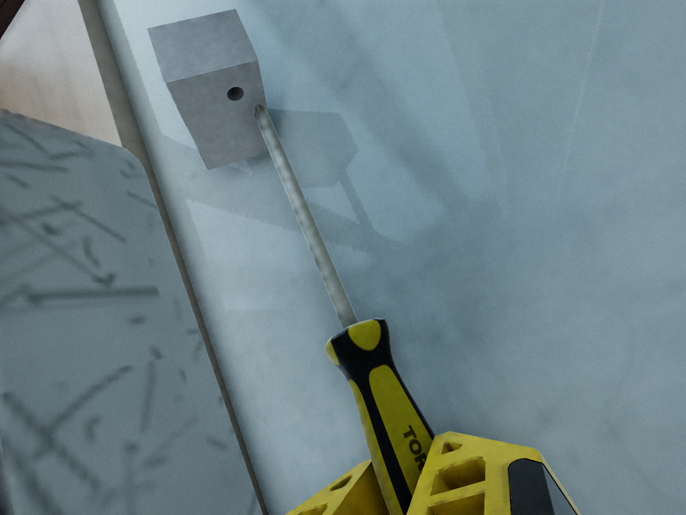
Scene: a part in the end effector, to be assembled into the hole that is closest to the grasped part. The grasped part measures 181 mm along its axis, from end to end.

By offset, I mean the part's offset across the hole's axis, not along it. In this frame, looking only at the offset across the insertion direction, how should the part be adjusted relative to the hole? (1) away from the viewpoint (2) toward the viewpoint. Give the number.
2

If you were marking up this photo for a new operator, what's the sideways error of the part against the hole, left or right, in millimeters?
Right, 6 mm
